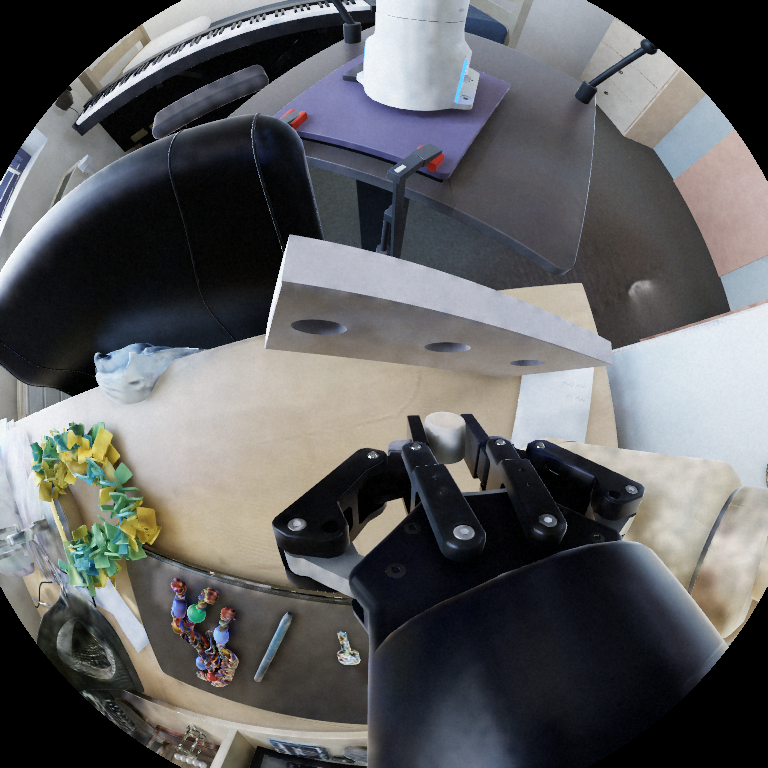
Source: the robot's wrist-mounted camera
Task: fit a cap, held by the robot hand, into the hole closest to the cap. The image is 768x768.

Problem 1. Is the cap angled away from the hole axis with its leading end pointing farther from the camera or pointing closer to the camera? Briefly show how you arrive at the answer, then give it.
If it were straight, the cap would be seen about 91° from end-on
It's seen about 114° from end-on
Its tail end leans 114 - 91 = 23° farther from the camera, so its leading end points closer to the camera
So: Closer
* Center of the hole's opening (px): (447, 347)
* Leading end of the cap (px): (445, 419)
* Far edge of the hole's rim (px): (447, 352)
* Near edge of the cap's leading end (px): (444, 428)
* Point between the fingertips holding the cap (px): (439, 430)
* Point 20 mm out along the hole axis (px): (446, 384)
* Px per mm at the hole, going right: 1.8
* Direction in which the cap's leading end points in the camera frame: [0.02, -0.95, -0.31]
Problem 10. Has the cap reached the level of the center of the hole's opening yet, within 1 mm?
No
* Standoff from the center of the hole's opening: 38.6 mm
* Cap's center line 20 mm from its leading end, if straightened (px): (443, 456)
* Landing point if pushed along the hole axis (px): (447, 347)
